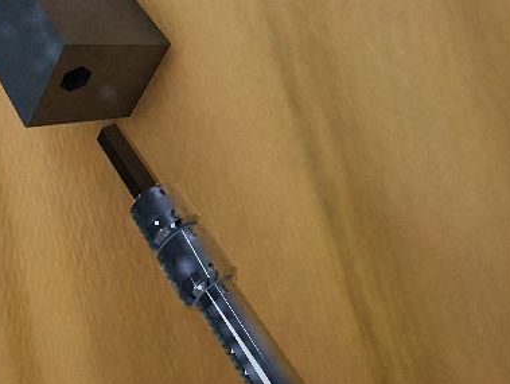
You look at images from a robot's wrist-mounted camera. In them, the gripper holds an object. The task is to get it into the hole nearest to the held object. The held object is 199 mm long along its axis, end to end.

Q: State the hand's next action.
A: Swing the object's tail end 4° further from the camera, pivoting on its leading end. Move the object 2 mm further from the camera. Then slide it straight in.
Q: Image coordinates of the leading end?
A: (108, 131)
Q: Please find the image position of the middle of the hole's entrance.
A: (75, 79)
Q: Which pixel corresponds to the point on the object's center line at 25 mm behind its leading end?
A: (159, 209)
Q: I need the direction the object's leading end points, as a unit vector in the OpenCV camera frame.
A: [-0.54, -0.63, 0.56]
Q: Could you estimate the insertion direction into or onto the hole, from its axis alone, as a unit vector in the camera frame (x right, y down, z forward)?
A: [-0.55, -0.67, 0.50]
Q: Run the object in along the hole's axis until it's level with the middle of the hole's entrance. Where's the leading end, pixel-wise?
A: (72, 75)
